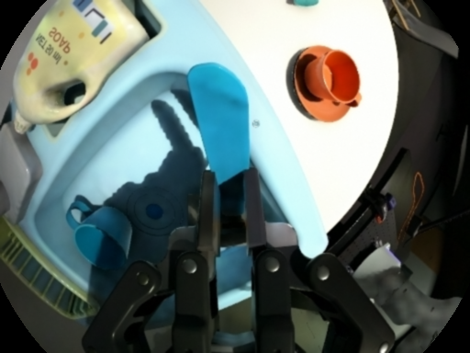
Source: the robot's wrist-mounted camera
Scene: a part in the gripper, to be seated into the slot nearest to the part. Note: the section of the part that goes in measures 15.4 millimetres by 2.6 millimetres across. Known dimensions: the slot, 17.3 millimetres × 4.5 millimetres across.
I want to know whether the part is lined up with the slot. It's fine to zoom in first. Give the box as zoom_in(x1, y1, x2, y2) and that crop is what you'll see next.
zoom_in(180, 170, 280, 270)
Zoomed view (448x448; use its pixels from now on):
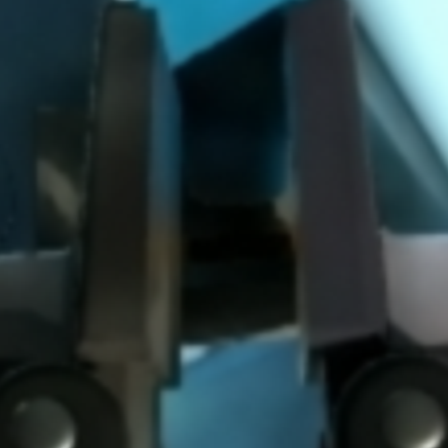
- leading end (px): x=240, y=198
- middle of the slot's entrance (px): x=240, y=247
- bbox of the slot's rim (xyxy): [185, 231, 295, 263]
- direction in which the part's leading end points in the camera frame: [0.05, 0.56, 0.83]
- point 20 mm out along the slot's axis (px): x=261, y=190
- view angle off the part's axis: 22°
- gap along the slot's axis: 2.4 mm
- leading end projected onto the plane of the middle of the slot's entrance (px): x=238, y=204
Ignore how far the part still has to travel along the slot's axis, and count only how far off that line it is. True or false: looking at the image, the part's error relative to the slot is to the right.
False
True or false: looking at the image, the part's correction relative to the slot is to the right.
True
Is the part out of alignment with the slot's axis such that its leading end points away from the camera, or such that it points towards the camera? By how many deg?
away, 9°
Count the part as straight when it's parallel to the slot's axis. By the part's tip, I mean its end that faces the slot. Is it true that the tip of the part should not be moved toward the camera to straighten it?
No
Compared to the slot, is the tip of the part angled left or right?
Right.
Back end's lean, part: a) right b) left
b
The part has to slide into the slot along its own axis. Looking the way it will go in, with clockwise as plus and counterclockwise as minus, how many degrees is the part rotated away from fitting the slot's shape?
+5°
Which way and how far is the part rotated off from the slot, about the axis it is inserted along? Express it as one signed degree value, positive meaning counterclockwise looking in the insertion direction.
-5°
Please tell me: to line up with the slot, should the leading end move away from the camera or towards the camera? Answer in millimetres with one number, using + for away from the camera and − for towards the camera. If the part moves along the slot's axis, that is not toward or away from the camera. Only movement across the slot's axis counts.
-7.3
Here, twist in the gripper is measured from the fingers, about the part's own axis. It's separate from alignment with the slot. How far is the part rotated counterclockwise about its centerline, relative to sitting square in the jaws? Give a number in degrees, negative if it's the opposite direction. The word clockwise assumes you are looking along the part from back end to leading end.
+1
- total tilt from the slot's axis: 13°
